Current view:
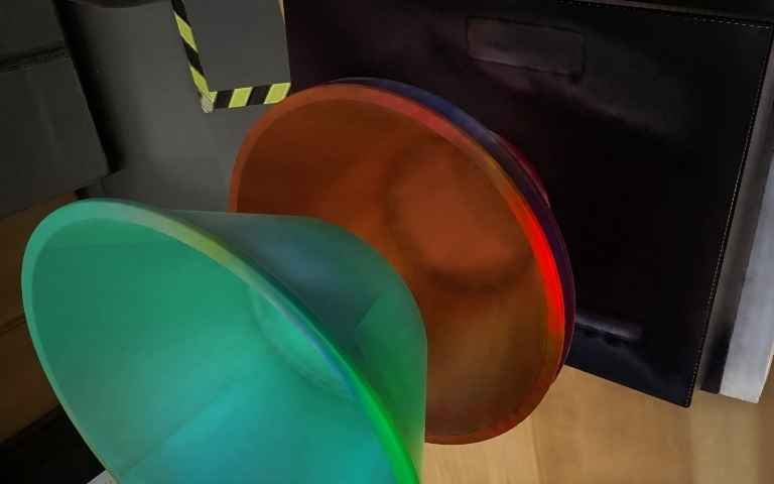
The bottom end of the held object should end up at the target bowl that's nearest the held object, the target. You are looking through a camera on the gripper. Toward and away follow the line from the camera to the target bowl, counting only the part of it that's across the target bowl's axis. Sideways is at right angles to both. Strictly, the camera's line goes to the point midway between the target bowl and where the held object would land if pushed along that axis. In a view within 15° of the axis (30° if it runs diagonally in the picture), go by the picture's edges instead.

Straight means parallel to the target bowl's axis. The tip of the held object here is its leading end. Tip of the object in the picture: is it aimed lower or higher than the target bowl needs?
higher
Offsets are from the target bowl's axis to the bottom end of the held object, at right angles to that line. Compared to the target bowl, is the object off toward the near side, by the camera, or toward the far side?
Toward the far side, 5.4 mm.
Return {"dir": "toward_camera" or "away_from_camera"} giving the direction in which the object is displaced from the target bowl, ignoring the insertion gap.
{"dir": "away_from_camera"}
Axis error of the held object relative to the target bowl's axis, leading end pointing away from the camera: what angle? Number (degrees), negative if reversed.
1
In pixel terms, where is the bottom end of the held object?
(334, 310)
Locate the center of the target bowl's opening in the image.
(371, 281)
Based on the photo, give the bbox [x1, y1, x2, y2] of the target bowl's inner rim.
[237, 102, 546, 432]
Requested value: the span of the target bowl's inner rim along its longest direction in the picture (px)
371
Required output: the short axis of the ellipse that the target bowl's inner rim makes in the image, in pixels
258
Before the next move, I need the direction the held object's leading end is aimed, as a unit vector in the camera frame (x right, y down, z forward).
[0.50, -0.46, 0.73]
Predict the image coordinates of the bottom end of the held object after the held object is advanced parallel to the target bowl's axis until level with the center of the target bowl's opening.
(362, 288)
